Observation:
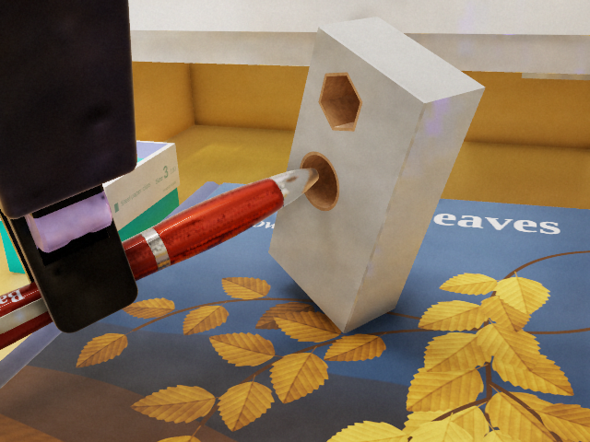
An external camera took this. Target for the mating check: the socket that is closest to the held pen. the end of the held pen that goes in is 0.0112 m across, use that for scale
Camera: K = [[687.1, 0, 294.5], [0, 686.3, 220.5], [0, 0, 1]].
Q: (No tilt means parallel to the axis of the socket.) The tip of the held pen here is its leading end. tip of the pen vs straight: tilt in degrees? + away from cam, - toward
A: -11°
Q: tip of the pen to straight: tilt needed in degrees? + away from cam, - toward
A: +11°
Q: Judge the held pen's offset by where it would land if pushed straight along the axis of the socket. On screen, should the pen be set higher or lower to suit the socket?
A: lower
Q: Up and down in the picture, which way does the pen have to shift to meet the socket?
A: Down
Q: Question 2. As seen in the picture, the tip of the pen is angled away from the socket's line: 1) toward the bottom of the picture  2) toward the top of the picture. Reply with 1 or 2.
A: 2
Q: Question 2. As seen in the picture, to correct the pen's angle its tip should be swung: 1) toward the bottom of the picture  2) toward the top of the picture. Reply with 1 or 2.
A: 1
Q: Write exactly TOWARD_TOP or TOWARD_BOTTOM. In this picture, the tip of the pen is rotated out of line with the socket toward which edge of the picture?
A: TOWARD_TOP
